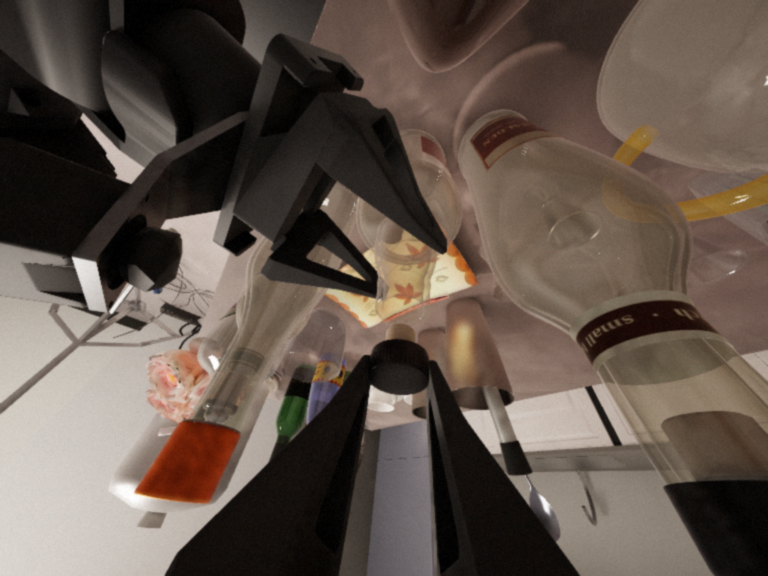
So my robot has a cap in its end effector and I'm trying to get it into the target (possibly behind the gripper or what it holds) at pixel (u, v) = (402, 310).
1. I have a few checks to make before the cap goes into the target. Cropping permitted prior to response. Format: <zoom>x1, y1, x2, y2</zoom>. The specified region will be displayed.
<zoom>310, 280, 480, 450</zoom>
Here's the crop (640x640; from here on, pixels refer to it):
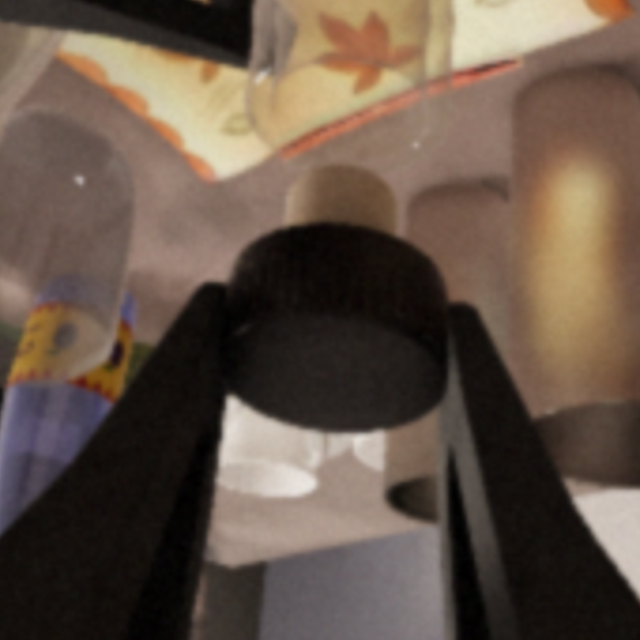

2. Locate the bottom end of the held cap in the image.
(342, 197)

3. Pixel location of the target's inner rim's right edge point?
(428, 121)

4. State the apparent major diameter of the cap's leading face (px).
109 px

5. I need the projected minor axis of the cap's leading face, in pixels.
70 px

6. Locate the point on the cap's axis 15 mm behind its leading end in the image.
(336, 289)

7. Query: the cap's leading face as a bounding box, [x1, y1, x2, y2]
[288, 161, 396, 231]

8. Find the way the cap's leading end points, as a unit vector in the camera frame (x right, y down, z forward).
[0.10, -0.63, 0.77]

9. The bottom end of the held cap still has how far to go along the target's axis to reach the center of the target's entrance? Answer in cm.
0.92 cm

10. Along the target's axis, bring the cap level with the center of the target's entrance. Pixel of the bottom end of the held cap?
(345, 145)

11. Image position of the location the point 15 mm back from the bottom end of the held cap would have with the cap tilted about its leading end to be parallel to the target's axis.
(336, 295)

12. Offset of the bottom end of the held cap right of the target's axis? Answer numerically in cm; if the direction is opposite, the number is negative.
-0.01

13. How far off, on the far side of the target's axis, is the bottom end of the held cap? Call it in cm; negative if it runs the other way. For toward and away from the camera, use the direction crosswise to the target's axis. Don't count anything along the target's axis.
+0.69

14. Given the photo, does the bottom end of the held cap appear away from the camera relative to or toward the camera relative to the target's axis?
away

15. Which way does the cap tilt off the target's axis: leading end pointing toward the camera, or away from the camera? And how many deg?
away, 6.0°

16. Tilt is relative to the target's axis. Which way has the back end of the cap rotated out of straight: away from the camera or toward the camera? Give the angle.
Toward the camera, 6.0°

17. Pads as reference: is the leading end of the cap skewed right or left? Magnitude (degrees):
left, 0.3°
